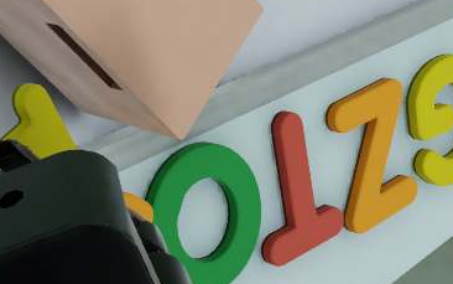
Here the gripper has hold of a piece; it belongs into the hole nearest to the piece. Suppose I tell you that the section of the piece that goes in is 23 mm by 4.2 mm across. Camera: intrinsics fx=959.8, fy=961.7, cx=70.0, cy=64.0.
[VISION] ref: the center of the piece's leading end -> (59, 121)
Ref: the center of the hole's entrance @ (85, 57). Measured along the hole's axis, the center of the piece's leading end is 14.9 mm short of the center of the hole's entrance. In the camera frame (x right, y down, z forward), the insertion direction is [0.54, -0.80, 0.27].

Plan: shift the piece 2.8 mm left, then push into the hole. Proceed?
No. Tilt the piece's tail end 12 deg right and 18 deg farther from the camera, pivoting on its leading end. Then make that move, and guide it straight in.

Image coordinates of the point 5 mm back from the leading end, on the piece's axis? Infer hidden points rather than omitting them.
(44, 135)

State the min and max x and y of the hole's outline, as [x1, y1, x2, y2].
[44, 22, 124, 91]

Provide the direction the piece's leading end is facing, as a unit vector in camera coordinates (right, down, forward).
[0.63, -0.56, 0.54]

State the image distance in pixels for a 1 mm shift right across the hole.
4.6

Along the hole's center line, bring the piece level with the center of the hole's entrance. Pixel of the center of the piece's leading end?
(96, 65)

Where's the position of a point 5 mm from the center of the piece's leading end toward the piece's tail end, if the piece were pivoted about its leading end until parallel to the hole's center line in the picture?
(46, 140)
